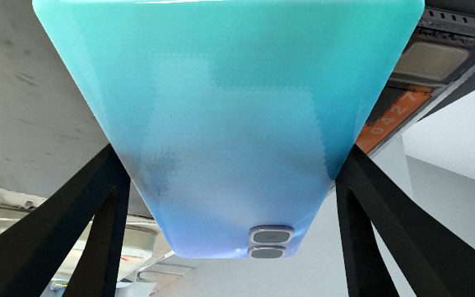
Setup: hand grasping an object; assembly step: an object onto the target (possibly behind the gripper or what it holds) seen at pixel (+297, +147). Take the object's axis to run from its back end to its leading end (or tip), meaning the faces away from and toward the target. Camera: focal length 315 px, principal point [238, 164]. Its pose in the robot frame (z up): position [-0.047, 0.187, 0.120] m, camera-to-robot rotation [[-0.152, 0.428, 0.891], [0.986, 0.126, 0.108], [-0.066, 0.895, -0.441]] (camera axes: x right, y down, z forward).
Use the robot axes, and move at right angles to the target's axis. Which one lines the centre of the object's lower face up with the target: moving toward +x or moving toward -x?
-x
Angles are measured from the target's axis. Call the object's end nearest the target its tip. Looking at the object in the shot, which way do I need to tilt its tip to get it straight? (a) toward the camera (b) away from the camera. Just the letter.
a
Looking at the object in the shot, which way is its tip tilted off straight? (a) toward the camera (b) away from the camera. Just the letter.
b
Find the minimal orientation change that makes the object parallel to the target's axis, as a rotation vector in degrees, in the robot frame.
[3, 7, 0]
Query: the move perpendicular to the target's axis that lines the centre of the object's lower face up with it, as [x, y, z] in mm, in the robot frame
[-4.3, 24.6, 0.0]
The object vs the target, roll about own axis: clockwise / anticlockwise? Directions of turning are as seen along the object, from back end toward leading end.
anticlockwise
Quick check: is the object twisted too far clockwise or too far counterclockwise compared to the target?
counterclockwise
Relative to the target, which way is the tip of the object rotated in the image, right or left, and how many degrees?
Left, 4 degrees
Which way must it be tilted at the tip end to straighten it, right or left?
right
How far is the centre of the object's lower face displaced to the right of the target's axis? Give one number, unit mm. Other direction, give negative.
-24.9
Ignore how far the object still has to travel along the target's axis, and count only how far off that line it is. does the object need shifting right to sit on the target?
yes
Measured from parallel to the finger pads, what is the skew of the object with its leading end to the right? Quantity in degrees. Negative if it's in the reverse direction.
0
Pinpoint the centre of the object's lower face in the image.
[233, 195]
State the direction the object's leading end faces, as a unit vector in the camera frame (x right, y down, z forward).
[0.00, -0.85, 0.53]
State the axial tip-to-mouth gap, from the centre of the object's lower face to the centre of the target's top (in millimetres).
22.7
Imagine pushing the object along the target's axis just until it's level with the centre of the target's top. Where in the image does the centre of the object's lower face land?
[237, 144]
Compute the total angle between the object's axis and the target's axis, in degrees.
7
